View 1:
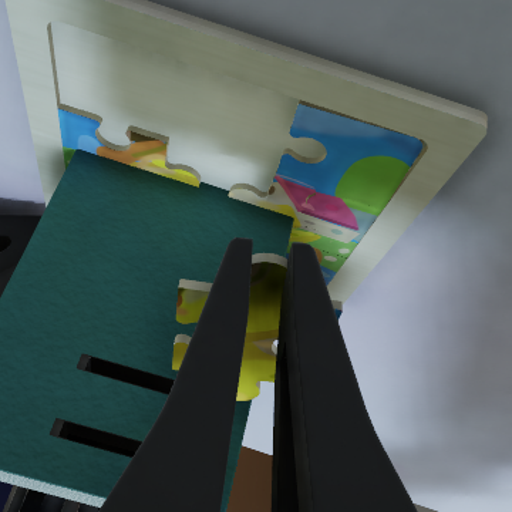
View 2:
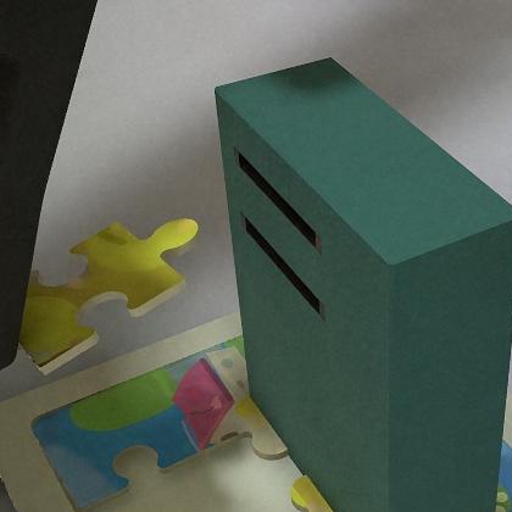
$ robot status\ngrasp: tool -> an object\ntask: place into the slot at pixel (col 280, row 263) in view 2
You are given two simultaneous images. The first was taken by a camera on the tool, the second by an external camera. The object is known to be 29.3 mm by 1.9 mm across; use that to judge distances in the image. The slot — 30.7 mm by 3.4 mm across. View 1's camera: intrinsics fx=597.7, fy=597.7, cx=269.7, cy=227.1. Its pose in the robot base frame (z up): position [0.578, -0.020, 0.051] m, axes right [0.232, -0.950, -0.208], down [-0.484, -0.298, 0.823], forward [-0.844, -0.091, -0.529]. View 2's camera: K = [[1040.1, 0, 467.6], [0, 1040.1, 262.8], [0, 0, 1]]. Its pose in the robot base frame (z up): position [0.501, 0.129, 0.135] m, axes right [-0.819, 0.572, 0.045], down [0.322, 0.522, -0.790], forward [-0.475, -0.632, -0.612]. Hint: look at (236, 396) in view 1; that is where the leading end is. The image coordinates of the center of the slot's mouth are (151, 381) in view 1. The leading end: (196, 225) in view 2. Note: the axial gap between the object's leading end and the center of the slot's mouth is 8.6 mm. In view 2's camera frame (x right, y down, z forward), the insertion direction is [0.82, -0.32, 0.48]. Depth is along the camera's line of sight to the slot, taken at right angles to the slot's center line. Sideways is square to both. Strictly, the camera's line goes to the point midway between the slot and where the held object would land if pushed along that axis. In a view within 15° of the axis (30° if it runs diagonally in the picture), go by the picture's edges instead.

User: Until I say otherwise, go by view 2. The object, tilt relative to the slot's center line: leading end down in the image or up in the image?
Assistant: Up

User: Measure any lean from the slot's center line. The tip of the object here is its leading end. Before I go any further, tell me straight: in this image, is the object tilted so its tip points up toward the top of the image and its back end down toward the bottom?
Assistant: Yes

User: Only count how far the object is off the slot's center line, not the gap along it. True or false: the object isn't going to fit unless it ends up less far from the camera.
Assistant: True

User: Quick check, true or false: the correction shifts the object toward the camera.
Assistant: True

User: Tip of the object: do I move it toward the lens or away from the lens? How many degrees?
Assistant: Away from the lens, 1.6°

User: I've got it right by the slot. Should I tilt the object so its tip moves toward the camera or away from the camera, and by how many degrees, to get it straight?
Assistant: Tip away from the camera, 1.6°

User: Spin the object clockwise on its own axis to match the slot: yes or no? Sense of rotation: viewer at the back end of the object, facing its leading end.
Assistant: Yes

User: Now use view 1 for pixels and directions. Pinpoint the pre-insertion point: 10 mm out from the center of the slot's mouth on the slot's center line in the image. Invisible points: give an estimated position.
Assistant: (154, 369)

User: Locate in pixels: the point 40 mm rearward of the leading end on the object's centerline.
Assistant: (262, 293)

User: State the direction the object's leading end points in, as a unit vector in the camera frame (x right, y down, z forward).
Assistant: [-0.16, 0.66, 0.73]

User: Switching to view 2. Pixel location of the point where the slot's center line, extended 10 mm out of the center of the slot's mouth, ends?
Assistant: (232, 280)

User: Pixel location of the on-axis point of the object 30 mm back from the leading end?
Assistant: (59, 307)

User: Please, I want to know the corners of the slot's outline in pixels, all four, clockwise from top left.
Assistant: (244, 216), (319, 300), (319, 315), (246, 230)

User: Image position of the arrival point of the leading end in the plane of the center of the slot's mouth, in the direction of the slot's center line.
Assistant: (236, 212)

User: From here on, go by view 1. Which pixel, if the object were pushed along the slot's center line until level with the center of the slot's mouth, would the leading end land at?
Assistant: (229, 405)
